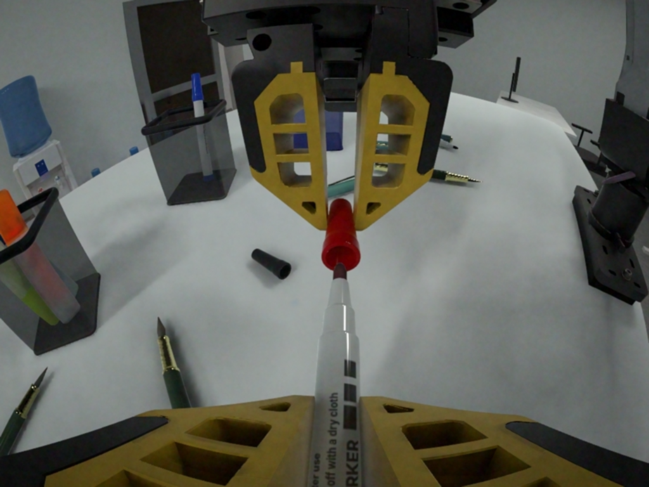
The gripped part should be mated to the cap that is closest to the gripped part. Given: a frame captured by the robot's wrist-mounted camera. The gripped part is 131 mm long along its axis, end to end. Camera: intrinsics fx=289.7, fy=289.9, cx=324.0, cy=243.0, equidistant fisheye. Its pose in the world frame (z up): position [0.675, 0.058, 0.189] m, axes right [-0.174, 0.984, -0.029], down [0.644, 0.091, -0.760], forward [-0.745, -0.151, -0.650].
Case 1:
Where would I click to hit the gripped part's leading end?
(340, 263)

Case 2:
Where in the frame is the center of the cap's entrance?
(341, 258)

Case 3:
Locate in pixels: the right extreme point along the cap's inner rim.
(356, 258)

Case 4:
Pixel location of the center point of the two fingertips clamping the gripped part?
(336, 415)

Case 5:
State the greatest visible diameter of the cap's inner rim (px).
30

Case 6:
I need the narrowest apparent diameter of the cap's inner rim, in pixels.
23

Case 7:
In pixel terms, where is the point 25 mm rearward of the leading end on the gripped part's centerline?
(339, 327)

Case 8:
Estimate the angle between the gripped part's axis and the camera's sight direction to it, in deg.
47.5

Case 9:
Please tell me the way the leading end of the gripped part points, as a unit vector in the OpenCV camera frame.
[0.05, -0.69, 0.72]

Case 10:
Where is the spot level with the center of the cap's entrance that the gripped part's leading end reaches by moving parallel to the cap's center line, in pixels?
(340, 257)

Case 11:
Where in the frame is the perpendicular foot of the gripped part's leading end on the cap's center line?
(341, 264)

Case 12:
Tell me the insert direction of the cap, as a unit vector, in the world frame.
[-0.99, -0.13, -0.05]

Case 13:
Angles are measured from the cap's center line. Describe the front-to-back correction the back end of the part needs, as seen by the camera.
Leaning toward the camera

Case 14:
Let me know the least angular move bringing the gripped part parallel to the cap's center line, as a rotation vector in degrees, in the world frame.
[1, -6, 0]
